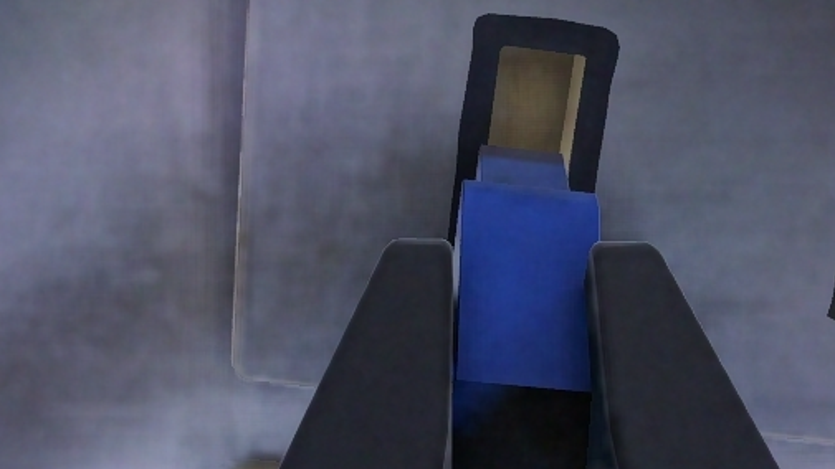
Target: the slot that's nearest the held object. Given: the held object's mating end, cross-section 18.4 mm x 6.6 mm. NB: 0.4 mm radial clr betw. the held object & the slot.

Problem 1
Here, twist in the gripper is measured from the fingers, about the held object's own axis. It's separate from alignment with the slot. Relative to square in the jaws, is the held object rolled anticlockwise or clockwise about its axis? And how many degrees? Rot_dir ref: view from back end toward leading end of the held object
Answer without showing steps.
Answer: Clockwise, 6°

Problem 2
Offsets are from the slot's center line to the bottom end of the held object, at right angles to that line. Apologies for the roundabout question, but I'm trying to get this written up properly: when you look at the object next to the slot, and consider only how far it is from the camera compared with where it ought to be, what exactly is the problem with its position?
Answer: It's too far from the camera

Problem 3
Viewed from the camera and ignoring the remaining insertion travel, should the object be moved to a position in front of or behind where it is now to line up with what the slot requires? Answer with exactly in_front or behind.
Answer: in_front

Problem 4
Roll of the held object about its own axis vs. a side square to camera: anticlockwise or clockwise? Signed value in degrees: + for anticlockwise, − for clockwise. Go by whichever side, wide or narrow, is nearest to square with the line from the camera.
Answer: -11

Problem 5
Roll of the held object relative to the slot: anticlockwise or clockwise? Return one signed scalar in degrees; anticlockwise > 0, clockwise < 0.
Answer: 0

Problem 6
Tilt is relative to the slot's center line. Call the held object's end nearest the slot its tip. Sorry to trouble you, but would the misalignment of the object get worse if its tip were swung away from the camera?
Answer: No

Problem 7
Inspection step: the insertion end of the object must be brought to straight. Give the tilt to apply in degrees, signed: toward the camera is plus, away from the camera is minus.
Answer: -8°

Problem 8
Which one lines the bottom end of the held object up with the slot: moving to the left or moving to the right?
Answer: Right

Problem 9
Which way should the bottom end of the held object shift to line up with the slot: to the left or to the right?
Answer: Right

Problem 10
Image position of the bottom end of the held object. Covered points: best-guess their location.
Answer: [506, 251]

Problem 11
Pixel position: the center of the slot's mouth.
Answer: [528, 160]

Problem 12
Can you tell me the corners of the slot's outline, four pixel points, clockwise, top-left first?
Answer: [499, 43], [588, 55], [554, 267], [471, 258]

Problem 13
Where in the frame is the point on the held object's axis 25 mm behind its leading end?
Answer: [518, 441]

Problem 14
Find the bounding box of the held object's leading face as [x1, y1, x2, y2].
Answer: [454, 144, 563, 347]

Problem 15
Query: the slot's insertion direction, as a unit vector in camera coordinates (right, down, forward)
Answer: [-0.02, -0.39, 0.92]

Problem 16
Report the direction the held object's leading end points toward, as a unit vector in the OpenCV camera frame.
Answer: [-0.03, -0.51, 0.86]

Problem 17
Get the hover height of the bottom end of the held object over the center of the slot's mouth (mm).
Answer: 8.3 mm

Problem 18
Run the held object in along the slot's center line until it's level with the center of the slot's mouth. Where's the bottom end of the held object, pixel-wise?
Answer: [505, 217]

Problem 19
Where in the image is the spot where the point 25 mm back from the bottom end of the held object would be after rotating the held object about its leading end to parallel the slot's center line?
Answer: [513, 397]

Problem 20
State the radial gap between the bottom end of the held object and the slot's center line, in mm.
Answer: 5.6 mm
